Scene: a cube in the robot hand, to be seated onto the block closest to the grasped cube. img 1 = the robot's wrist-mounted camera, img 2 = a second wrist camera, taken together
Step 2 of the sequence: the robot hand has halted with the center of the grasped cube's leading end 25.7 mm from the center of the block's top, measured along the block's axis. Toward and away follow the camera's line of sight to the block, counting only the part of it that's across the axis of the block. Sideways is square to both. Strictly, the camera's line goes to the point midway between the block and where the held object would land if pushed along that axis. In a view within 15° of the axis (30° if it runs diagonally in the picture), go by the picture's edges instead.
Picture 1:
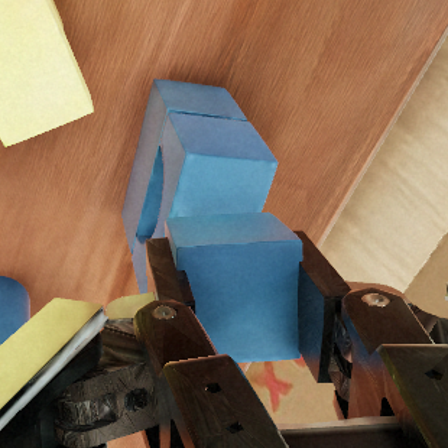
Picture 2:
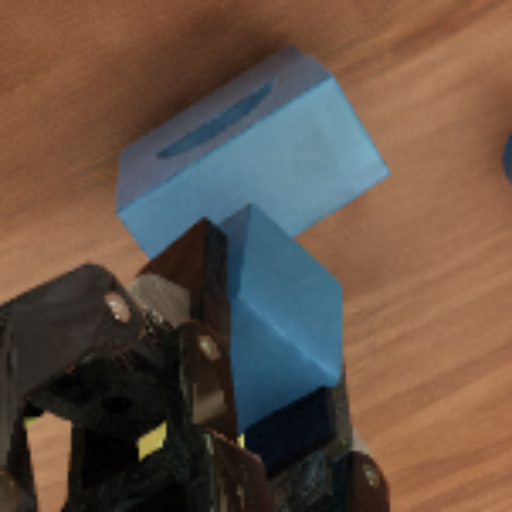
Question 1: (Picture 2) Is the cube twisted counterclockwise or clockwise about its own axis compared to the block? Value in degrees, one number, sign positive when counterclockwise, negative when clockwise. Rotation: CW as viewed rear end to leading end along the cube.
+12
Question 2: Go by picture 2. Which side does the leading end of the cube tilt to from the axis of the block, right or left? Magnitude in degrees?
right, 16°
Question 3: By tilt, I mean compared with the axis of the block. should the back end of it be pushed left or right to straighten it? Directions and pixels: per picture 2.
right
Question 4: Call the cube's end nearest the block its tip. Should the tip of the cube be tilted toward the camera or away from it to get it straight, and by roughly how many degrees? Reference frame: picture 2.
Away from the camera, 14°
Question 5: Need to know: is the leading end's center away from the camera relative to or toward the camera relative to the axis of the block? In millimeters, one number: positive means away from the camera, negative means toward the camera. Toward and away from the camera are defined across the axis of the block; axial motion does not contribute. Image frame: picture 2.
+8.3
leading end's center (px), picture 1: [218, 266]
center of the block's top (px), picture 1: [207, 241]
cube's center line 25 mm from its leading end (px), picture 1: [237, 299]
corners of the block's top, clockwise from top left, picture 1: [186, 152], [280, 162], [225, 315], [143, 310]
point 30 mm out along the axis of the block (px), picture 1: [234, 304]
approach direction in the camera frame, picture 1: [-0.12, -0.53, 0.84]
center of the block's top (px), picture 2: [255, 194]
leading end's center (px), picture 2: [247, 277]
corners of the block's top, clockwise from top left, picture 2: [113, 212], [333, 73], [394, 175], [181, 307]
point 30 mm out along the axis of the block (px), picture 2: [273, 239]
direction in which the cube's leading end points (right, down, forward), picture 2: [0.16, -0.52, 0.84]
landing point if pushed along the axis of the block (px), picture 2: [235, 235]
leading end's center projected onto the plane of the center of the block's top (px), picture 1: [196, 215]
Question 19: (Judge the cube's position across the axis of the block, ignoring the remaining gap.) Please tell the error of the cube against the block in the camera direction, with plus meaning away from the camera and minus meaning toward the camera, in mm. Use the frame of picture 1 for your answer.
-11.2 mm
